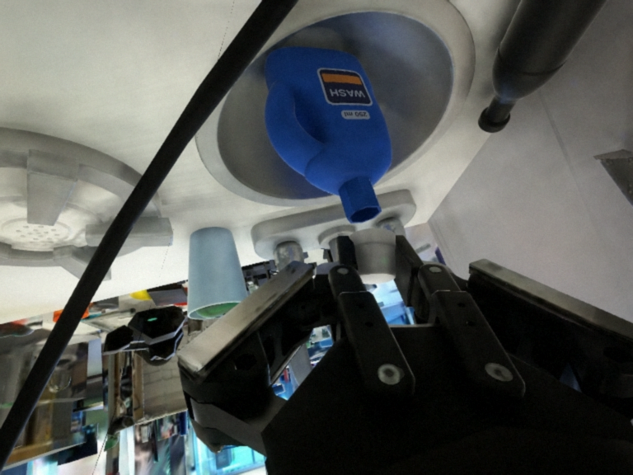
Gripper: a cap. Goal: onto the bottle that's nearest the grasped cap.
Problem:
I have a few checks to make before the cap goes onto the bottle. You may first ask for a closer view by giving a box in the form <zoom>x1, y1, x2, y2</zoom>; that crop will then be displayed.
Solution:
<zoom>310, 200, 440, 330</zoom>
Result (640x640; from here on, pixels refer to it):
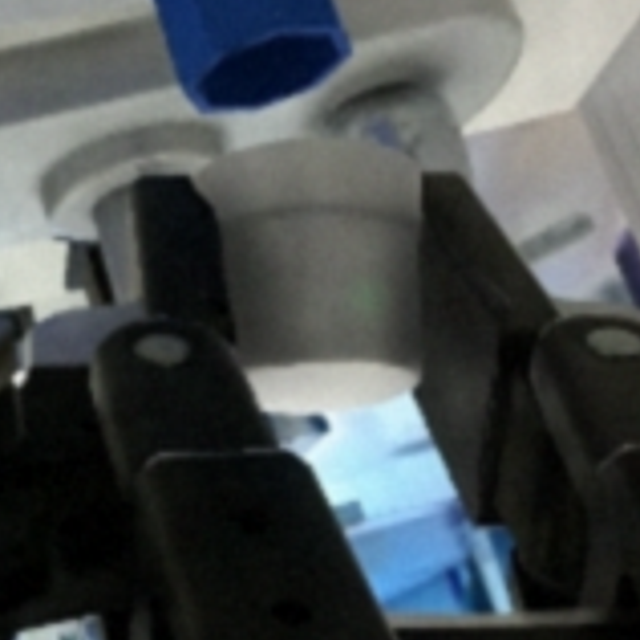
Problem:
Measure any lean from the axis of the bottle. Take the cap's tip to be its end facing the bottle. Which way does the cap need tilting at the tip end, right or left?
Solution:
Left
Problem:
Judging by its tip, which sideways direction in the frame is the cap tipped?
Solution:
Right
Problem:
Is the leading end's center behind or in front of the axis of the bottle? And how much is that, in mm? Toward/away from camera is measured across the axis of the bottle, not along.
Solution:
0.5 mm in front
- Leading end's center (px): (301, 184)
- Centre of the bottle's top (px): (268, 72)
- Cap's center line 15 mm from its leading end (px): (311, 316)
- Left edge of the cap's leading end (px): (187, 197)
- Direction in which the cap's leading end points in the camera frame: [0.00, -0.92, 0.39]
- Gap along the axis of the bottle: 14.2 mm
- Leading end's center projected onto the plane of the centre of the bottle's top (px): (262, 72)
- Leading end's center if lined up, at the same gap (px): (307, 184)
